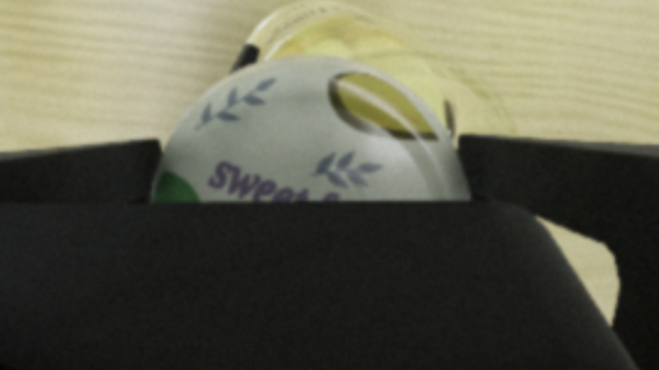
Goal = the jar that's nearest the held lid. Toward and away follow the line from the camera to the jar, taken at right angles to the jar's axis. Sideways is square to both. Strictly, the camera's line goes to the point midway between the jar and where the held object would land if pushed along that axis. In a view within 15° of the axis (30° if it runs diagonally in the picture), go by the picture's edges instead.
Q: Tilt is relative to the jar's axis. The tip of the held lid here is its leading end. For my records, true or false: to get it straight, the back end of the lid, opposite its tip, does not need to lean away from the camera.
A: False

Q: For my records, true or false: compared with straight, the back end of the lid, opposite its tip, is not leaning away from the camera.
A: True

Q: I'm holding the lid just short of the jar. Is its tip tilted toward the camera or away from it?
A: Away from the camera.

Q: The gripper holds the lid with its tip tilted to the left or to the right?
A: The tip is tilted to the right.

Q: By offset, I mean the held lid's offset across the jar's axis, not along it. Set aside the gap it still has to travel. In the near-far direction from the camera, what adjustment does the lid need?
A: Move it farther from the camera.

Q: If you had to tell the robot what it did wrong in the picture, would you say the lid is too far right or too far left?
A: I'd say it's too far left.
